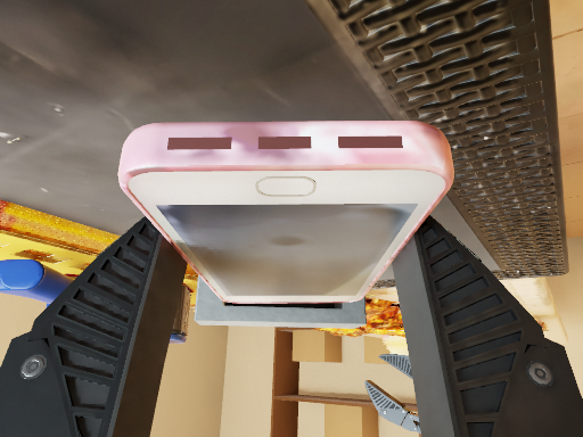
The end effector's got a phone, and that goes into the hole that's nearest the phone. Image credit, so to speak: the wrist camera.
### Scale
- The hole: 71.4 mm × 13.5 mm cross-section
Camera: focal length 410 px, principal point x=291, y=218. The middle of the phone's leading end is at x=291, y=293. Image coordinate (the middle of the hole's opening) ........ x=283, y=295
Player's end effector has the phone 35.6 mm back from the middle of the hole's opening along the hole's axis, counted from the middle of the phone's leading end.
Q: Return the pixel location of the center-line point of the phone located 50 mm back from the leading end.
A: x=290, y=267
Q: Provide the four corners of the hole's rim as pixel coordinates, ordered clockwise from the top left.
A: x=223, y=282, x=343, y=286, x=343, y=309, x=221, y=305
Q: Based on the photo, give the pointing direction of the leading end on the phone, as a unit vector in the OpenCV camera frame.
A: [0.01, 0.37, 0.93]
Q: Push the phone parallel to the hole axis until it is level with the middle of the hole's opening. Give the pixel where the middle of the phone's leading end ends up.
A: x=285, y=302
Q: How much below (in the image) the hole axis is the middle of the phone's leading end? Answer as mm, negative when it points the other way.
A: 4
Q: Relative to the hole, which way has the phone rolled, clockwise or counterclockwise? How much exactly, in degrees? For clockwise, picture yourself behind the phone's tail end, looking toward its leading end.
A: Counterclockwise, 0.9 degrees
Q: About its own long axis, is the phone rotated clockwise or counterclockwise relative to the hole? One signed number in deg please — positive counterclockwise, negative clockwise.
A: 0.9
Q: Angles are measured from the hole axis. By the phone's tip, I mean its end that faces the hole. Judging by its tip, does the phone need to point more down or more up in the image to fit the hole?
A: up
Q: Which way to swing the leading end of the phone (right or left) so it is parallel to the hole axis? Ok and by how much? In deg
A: Left, 6.5 degrees
